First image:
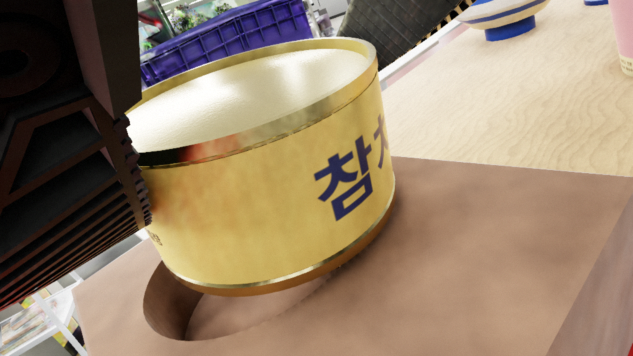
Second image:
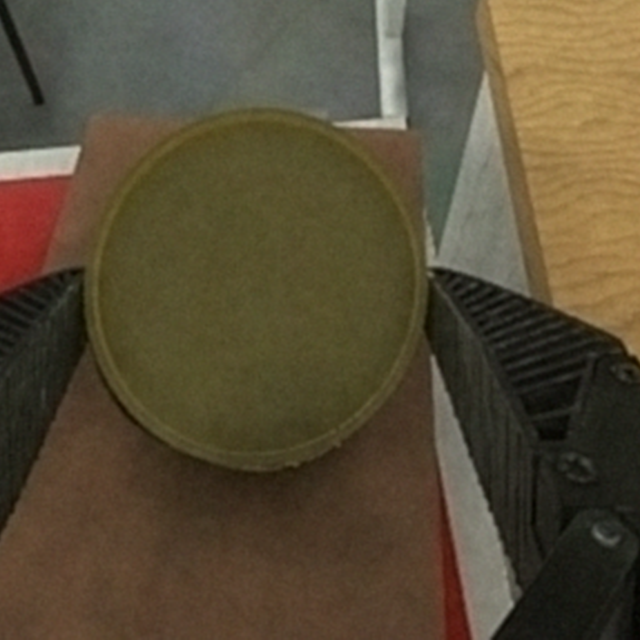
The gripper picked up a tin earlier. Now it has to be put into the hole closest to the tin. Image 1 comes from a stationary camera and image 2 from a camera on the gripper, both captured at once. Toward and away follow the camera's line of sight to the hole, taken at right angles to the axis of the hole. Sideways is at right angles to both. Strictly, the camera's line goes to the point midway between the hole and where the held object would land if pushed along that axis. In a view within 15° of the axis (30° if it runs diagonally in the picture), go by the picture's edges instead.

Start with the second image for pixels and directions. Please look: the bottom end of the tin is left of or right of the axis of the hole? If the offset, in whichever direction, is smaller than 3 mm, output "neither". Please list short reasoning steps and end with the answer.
Leading end at (263, 302), hole at (226, 295)
Gap along the axis ≈ 7.6 mm
Pushed straight in, it lands at (264, 313)
Its miss has a component of 33.9 px right
Scale that way ≈ 3.71 px/mm
Offset = 33.9 / 3.71 = 9.1 mm
Answer: Right
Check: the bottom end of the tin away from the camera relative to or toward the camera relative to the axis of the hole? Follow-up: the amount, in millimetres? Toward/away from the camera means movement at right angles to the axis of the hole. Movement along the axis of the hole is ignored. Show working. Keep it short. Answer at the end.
The second image: leading end at (263, 302), hole at (226, 295)
The first image: leading end at (277, 201), hole at (255, 238)
Let g be the gap along the axis, d the offset away from the second image's camera, and s the offset to the right in the second image
s ≈ 9.1 mm
In the second image it looks -4.4 mm out along the axis: 0.38 g + 0.92 d - 0.05 s = -4.4
In the first image it looks 6.3 mm out along the axis: 0.88 g + 0.38 d + 0.28 s = 6.3
Solving: g = 7.4 mm, d = -7.4 mm
Answer: 7.4 mm toward
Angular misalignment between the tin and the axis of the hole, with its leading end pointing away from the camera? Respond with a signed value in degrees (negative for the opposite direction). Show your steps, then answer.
If it were straight, the tin would be seen about 21° from end-on
It's seen about 12° from end-on
Its rear end leans 21 - 12 = 9° toward the camera, so its leading end points away from the camera
Answer: 9
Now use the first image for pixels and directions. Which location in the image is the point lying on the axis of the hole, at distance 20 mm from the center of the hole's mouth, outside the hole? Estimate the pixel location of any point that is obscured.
(226, 186)
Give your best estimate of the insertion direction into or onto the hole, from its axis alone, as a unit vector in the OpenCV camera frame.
[0.36, 0.84, 0.41]
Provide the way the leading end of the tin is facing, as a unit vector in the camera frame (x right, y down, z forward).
[0.23, 0.83, 0.51]
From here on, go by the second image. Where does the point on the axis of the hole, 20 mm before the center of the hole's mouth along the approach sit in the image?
(219, 265)
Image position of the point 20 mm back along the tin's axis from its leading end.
(260, 285)
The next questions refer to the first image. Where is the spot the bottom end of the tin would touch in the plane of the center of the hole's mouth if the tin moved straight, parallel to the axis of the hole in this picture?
(287, 220)
